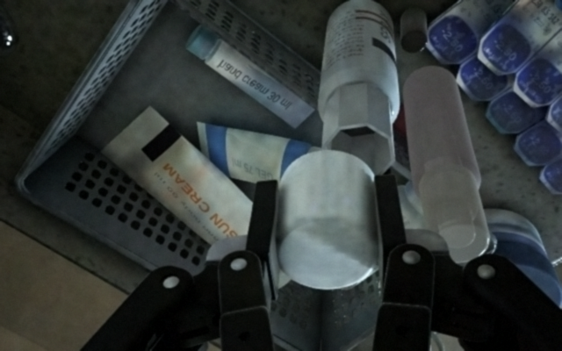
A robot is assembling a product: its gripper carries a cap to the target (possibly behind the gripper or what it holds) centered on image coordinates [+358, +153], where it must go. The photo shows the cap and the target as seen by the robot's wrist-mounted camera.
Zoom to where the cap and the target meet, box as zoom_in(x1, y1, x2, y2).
zoom_in(200, 50, 470, 320)
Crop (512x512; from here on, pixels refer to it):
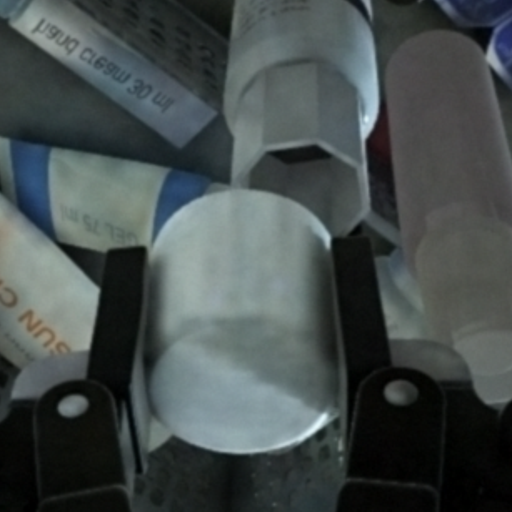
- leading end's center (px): (243, 259)
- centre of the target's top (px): (300, 196)
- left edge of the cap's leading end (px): (152, 258)
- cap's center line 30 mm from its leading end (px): (240, 371)
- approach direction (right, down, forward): [0.10, -0.59, 0.80]
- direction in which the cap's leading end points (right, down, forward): [0.08, -0.60, 0.79]
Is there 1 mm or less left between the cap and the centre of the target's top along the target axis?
no
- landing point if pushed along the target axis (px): (248, 181)
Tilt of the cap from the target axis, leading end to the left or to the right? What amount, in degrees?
left, 1°
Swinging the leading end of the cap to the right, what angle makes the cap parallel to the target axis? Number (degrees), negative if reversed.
1
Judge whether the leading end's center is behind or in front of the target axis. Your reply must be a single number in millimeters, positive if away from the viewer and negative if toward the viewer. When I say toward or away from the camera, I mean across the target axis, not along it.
-3.4
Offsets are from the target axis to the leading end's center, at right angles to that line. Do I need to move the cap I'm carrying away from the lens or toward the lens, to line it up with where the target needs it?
I need to move it away from the lens.
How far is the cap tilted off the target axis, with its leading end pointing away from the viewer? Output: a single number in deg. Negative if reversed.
-1
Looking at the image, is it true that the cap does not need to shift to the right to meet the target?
No
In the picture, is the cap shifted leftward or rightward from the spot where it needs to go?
It's shifted leftward.
